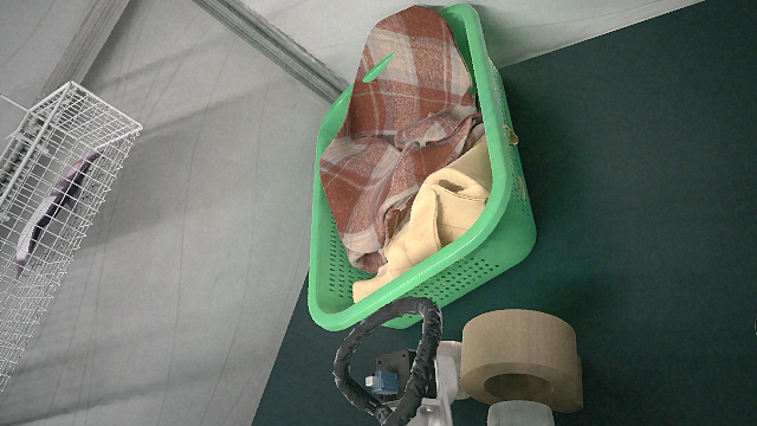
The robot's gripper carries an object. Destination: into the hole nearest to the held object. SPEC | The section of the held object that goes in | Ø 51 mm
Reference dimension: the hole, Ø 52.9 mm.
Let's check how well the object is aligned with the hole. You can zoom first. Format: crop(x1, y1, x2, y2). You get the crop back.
crop(450, 266, 610, 426)
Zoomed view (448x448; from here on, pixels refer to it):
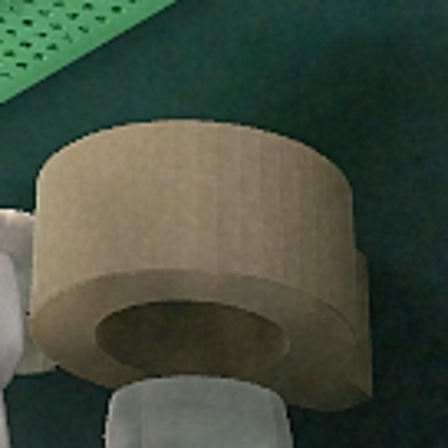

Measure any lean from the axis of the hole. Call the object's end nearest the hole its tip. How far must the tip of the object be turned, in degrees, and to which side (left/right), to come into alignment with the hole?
1.8 degrees, right

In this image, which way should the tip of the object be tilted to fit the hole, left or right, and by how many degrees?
Right, 1.8 degrees

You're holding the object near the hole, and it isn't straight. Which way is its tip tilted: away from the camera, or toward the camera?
toward

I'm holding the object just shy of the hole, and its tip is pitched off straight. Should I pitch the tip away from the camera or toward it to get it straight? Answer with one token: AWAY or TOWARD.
AWAY

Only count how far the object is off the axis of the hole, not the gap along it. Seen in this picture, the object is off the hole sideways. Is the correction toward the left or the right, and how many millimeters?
Toward the left, 2 mm

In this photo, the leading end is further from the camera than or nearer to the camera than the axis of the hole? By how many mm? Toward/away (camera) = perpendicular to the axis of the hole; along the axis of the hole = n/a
Unclear from this view: probably between 6 mm nearer and 4 mm further. A closer look or another angle would help.

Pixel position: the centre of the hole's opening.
[191, 340]

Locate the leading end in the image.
[196, 403]

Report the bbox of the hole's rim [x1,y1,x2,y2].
[95, 299, 289, 378]

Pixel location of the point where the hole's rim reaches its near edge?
[191, 300]

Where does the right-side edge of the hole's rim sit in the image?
[289, 345]

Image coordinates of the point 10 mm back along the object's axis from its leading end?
[197, 440]

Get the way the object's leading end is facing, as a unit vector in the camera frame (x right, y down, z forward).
[0.07, -0.85, 0.52]

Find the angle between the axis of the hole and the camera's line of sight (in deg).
66.9

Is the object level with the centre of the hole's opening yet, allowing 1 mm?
no

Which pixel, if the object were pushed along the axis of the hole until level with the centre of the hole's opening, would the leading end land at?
[197, 336]
